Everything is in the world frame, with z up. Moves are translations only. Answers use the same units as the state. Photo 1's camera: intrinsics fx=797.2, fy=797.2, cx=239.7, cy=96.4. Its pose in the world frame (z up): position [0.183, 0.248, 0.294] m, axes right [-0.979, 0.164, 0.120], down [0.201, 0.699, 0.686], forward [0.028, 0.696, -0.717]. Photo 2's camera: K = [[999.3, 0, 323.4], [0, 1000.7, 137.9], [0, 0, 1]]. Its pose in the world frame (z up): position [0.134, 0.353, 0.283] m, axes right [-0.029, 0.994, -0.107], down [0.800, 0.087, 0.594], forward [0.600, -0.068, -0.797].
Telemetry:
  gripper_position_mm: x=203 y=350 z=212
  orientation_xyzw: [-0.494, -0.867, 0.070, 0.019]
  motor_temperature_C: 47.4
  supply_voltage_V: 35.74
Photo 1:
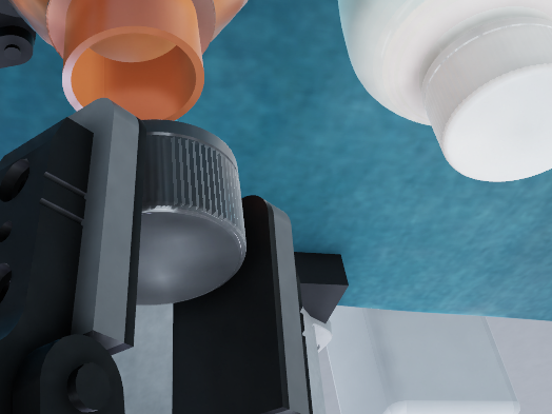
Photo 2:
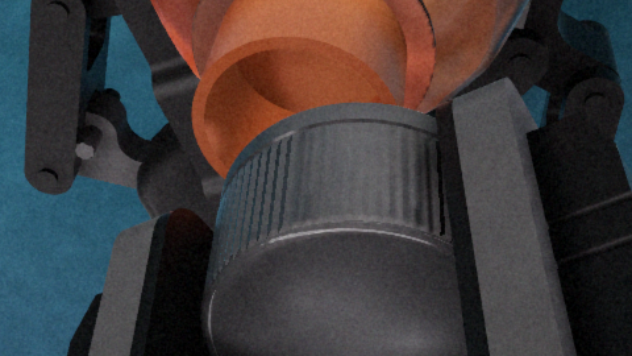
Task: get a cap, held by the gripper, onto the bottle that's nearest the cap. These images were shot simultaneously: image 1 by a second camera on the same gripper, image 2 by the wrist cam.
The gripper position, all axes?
x=203 y=350 z=212
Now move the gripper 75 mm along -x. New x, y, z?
x=128 y=350 z=212
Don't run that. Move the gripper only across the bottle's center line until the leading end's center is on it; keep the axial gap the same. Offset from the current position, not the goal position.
x=0 y=-9 z=0
